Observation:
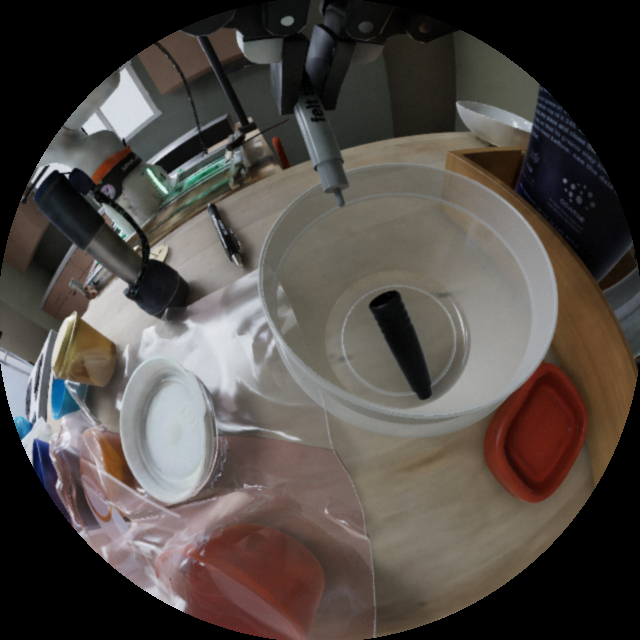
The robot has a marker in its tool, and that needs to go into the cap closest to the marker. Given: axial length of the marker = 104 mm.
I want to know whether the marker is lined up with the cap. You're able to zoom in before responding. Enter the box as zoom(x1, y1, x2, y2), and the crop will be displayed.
zoom(220, 70, 460, 310)
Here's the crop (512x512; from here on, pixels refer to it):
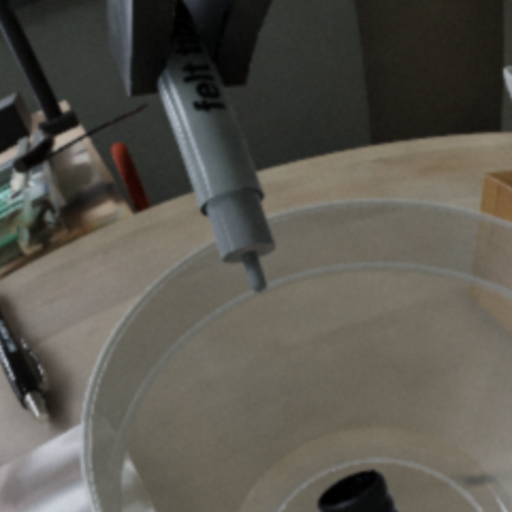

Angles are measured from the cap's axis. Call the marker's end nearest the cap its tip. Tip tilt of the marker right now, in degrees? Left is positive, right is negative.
+14°

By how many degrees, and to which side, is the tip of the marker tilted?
14° to the left

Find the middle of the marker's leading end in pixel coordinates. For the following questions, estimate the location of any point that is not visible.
[261, 292]

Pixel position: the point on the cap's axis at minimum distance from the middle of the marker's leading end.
[244, 298]

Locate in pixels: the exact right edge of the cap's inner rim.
[377, 473]

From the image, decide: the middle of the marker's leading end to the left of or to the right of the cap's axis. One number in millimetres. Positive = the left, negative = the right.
-2.8

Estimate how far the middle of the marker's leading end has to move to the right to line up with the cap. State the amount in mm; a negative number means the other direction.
-2.8

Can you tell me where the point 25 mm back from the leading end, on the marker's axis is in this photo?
[219, 165]

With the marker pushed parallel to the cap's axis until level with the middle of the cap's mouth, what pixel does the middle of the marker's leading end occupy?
[359, 473]

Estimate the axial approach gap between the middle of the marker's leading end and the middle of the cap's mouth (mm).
35.1

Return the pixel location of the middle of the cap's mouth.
[348, 487]

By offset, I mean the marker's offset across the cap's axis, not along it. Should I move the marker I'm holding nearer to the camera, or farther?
I should move it nearer.

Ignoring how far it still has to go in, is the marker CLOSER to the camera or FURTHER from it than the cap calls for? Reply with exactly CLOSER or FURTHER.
FURTHER

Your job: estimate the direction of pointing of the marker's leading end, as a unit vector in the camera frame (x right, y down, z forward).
[0.27, 0.93, 0.25]
